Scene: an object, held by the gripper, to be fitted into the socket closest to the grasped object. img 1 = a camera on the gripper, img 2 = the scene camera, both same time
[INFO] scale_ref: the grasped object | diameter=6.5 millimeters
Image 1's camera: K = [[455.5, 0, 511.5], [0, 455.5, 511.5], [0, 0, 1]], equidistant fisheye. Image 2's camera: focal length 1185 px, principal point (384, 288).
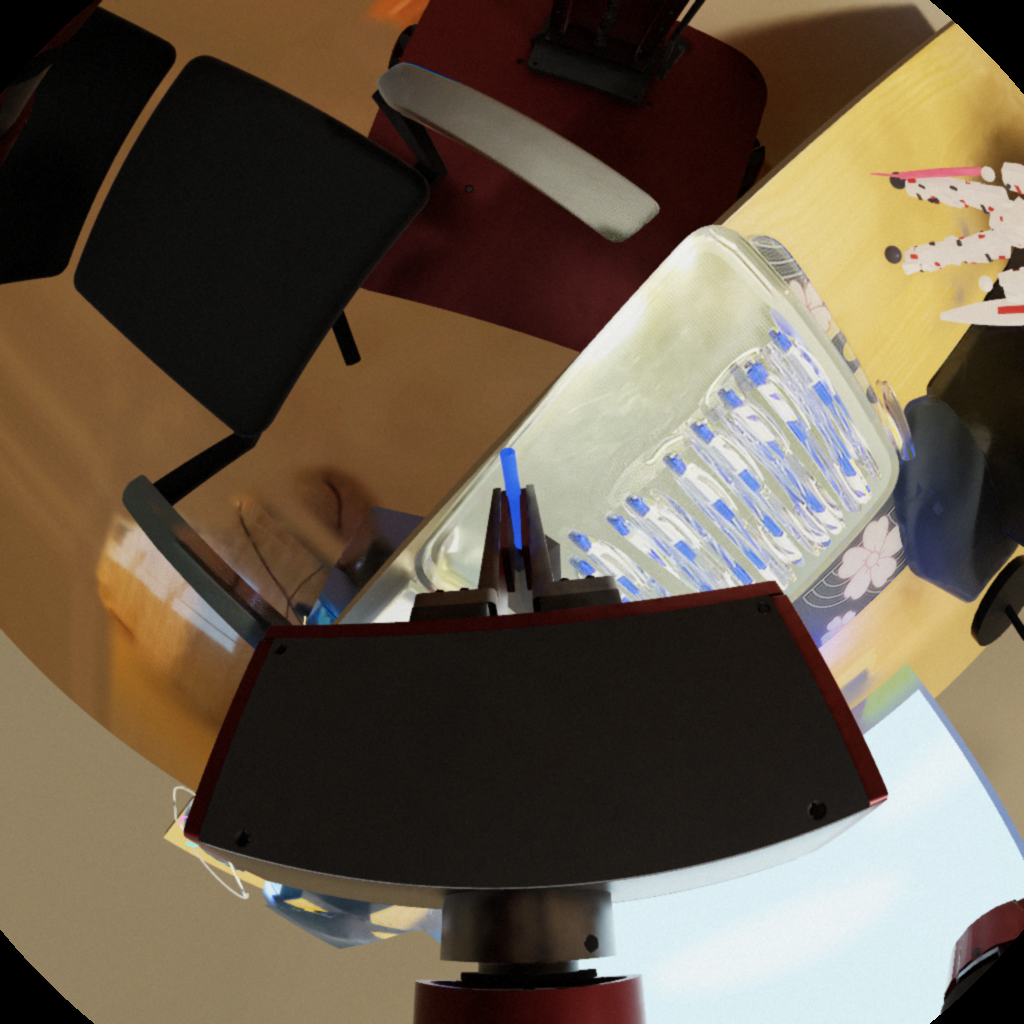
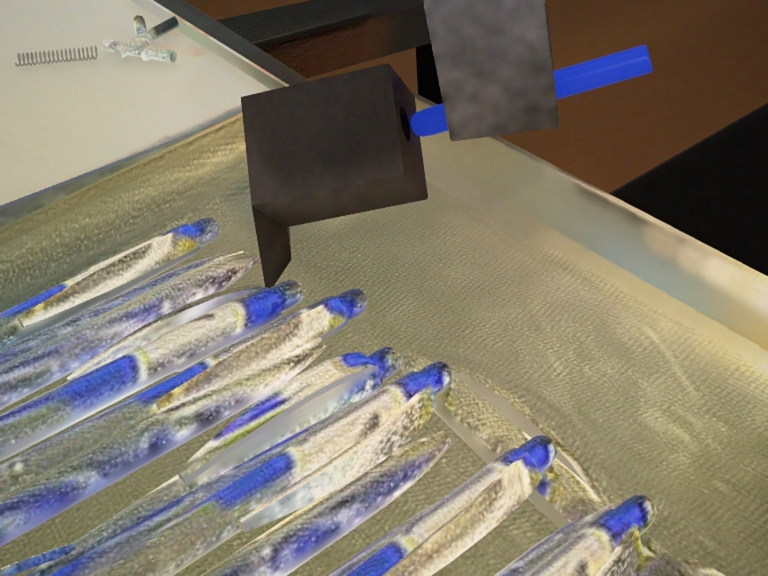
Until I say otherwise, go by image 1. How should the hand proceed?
Swing the object's back end 4° further from the camera, pivoting on its leading end. Move the object 2 mm to the right and 2 mm nearer to the camera. Then push it straight in.
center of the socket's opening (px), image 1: (526, 550)
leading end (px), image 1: (521, 546)
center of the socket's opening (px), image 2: (405, 123)
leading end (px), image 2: (412, 126)
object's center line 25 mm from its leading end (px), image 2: (515, 96)
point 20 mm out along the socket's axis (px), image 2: (488, 105)
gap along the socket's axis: 1 mm
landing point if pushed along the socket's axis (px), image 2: (408, 127)
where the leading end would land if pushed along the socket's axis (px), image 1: (521, 547)
